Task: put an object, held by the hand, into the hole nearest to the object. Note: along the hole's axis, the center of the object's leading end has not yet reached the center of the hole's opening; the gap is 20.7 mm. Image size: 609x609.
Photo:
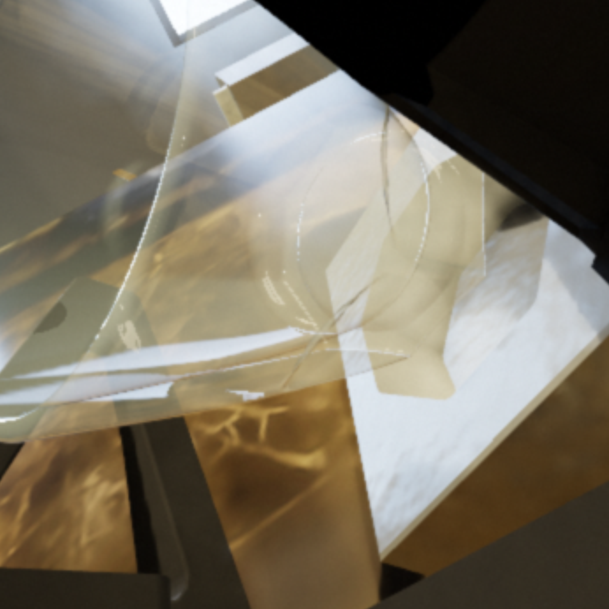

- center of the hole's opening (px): (439, 262)
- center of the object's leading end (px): (371, 229)
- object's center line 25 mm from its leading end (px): (302, 210)
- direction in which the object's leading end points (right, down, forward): [0.70, 0.17, 0.70]
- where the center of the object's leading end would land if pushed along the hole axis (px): (440, 262)
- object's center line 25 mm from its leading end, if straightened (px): (279, 187)
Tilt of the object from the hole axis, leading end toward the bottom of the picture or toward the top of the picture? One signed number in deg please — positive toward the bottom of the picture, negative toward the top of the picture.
-5.5
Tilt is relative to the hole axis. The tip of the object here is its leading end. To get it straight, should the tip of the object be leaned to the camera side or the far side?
Lean it 31.0° to the camera side.
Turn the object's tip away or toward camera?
toward
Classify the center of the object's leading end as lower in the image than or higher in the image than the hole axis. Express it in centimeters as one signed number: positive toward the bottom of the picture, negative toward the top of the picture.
-0.02
